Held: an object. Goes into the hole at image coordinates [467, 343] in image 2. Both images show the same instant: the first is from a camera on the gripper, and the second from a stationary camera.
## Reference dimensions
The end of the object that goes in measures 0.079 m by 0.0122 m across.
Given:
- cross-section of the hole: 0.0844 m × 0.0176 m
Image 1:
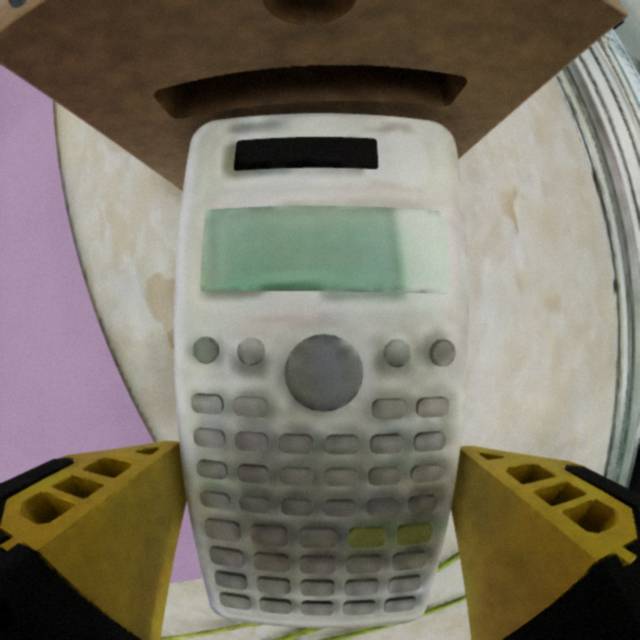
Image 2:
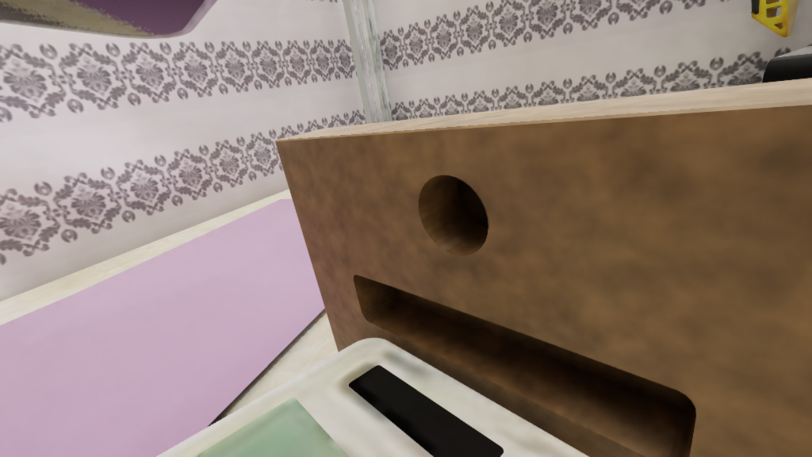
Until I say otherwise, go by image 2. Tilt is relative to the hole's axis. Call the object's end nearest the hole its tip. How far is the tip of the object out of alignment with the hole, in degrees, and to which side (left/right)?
6 degrees, right
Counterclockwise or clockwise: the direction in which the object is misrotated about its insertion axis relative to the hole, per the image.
counterclockwise
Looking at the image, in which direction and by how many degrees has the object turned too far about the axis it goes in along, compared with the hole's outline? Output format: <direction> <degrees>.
counterclockwise 2
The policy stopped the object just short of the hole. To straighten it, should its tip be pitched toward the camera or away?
Its tip should be pitched toward the camera.
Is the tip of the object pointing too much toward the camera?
No
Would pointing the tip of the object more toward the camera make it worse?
No
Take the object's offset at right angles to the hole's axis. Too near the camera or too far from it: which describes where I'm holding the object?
Too far from it.
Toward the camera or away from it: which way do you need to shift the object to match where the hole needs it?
Toward
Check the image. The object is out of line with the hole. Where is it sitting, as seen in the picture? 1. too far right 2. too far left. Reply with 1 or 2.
1
